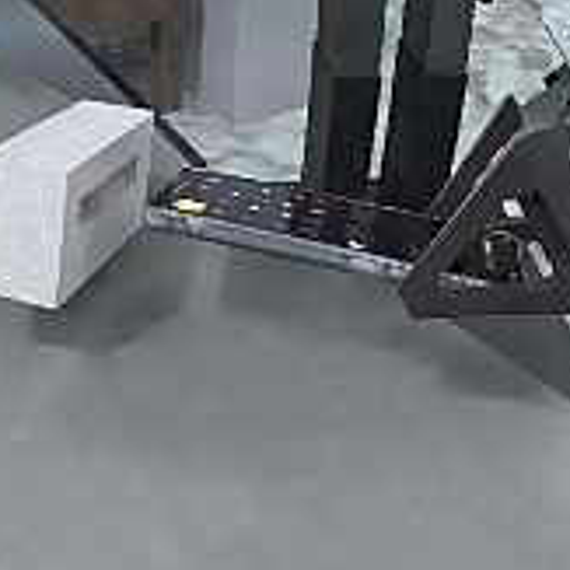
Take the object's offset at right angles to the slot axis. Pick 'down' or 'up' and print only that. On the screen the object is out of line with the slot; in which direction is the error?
up
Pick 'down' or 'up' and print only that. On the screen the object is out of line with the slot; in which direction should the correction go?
down
